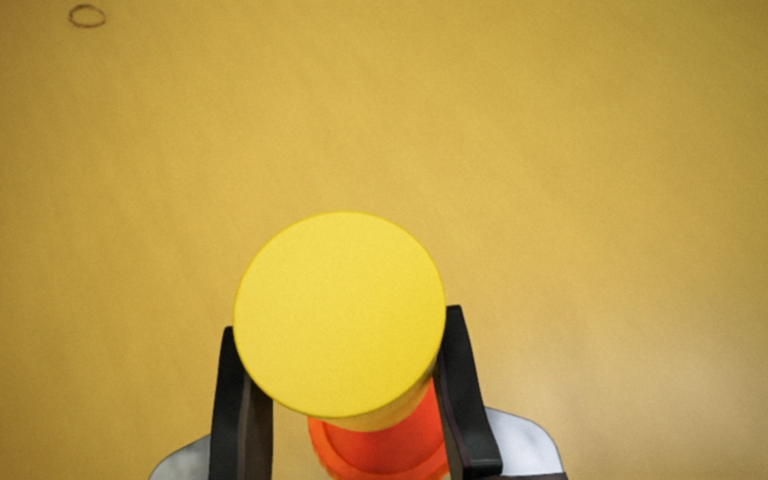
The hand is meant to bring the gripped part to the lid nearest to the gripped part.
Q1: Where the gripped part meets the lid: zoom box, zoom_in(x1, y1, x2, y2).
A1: zoom_in(200, 140, 540, 480)
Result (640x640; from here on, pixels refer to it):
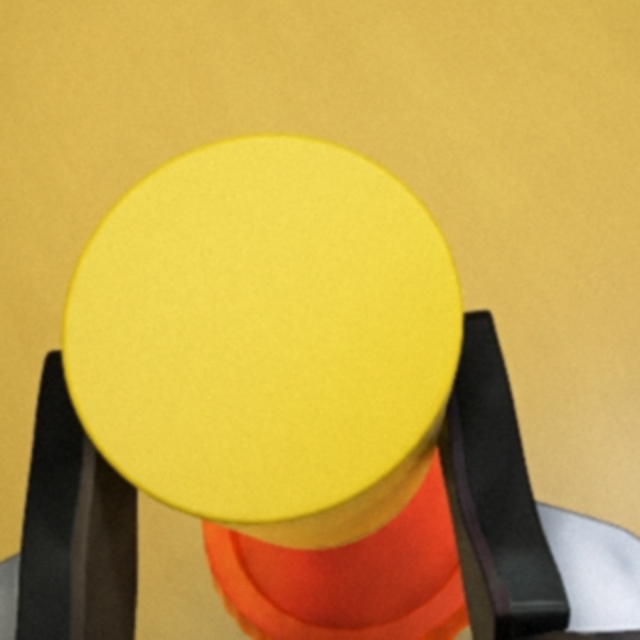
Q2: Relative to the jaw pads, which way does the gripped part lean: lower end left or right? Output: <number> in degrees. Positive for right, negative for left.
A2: 3
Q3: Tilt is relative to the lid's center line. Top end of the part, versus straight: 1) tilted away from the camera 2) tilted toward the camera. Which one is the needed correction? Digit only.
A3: 1
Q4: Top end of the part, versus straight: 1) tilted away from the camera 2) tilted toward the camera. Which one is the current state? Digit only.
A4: 2
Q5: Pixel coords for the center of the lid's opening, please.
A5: (350, 502)
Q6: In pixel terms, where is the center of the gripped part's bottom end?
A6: (313, 421)
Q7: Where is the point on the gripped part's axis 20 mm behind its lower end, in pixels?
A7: (294, 385)
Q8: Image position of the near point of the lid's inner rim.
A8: (389, 620)
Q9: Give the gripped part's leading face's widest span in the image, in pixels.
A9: 253
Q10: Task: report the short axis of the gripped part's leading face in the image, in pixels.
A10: 244
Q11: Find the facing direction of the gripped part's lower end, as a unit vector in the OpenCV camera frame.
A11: [0.09, 0.39, 0.92]
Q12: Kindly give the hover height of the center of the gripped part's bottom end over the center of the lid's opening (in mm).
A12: 32
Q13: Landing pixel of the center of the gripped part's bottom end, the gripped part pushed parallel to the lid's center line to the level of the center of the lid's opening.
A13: (342, 508)
